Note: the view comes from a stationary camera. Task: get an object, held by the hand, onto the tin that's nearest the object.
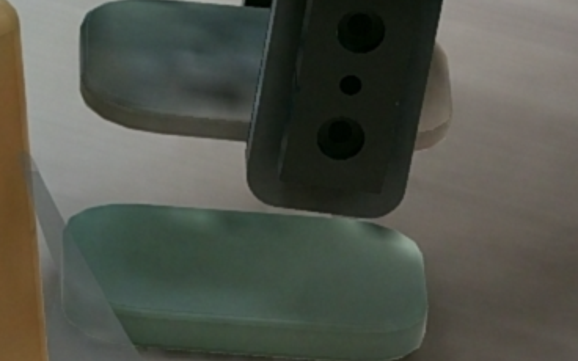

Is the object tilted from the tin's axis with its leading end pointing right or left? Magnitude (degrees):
Left, 1°
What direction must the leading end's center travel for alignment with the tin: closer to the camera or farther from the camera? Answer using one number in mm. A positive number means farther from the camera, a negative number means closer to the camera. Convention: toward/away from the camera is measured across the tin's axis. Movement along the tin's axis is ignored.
0.2
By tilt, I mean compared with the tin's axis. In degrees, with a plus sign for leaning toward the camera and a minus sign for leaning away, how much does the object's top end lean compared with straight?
+4°
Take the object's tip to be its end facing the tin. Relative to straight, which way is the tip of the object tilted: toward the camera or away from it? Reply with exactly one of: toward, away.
away
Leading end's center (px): (264, 86)
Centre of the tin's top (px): (245, 262)
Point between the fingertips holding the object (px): (320, 92)
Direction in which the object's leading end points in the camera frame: [-0.12, 0.89, 0.44]
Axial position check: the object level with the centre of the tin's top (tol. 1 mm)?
No
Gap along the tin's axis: 27.6 mm
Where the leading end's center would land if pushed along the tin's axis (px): (246, 263)
